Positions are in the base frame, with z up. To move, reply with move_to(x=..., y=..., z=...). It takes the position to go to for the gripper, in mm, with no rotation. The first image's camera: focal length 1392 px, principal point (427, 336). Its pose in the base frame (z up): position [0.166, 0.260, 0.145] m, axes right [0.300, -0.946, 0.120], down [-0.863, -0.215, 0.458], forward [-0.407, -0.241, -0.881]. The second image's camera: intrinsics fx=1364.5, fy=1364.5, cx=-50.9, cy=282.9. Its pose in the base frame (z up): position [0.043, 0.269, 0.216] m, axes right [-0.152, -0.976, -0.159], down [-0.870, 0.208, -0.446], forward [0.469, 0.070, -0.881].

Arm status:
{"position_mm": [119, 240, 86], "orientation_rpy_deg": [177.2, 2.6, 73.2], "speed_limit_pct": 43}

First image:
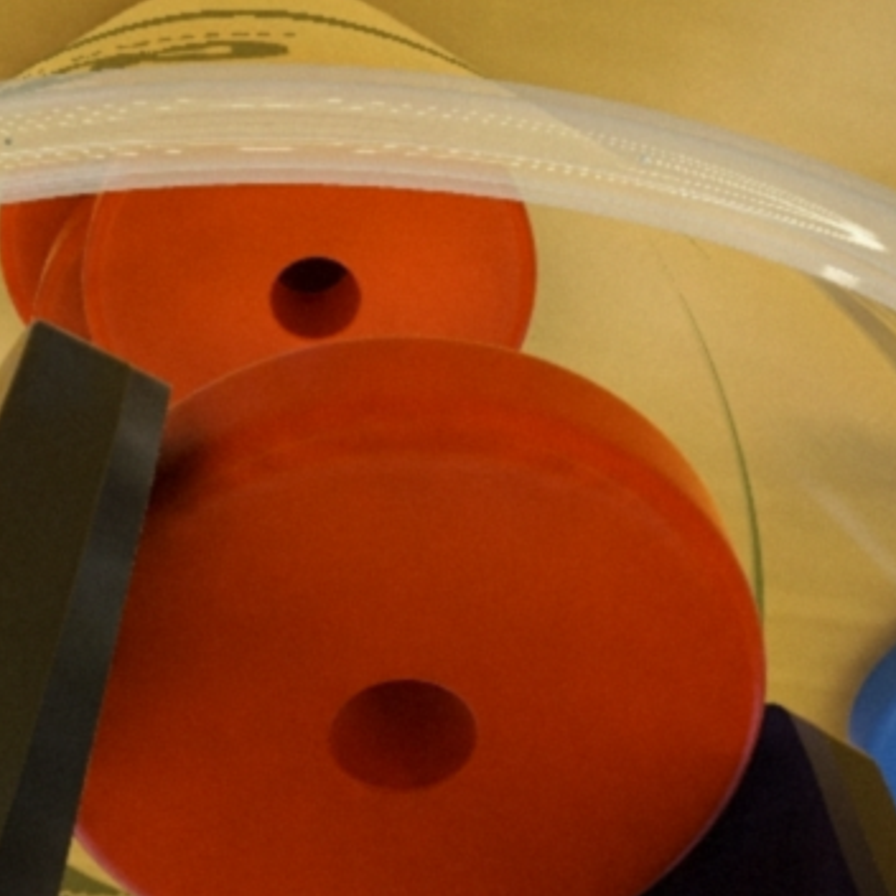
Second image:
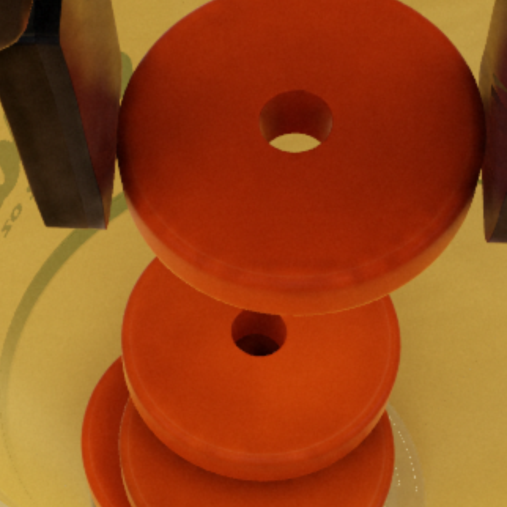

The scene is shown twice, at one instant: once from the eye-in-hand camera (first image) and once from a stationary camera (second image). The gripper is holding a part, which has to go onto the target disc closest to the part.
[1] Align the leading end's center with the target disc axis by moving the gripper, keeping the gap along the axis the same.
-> move_to(x=118, y=242, z=86)
